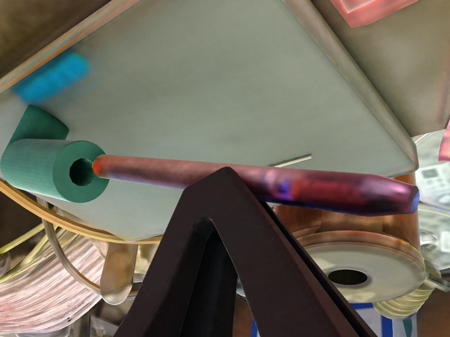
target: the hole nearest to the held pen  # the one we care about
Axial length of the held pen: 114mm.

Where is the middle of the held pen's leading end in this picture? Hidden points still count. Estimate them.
(98, 165)
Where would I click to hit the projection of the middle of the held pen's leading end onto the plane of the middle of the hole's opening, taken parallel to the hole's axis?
(93, 165)
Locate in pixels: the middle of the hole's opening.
(82, 172)
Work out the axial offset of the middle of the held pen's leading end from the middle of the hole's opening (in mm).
4
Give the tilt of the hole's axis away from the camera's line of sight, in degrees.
27
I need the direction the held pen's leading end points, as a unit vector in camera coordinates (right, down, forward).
[-0.70, -0.06, 0.71]
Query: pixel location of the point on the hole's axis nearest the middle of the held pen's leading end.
(88, 172)
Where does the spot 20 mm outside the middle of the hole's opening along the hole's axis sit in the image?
(111, 176)
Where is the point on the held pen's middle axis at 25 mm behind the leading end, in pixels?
(138, 170)
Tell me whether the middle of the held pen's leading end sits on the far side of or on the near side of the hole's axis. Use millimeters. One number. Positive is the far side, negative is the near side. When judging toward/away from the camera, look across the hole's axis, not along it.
+4
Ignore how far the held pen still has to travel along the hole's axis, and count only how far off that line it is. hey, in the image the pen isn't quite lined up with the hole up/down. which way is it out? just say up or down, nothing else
up
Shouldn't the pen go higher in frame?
No
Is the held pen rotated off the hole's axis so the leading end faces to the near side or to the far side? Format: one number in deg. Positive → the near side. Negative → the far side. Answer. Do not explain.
+1
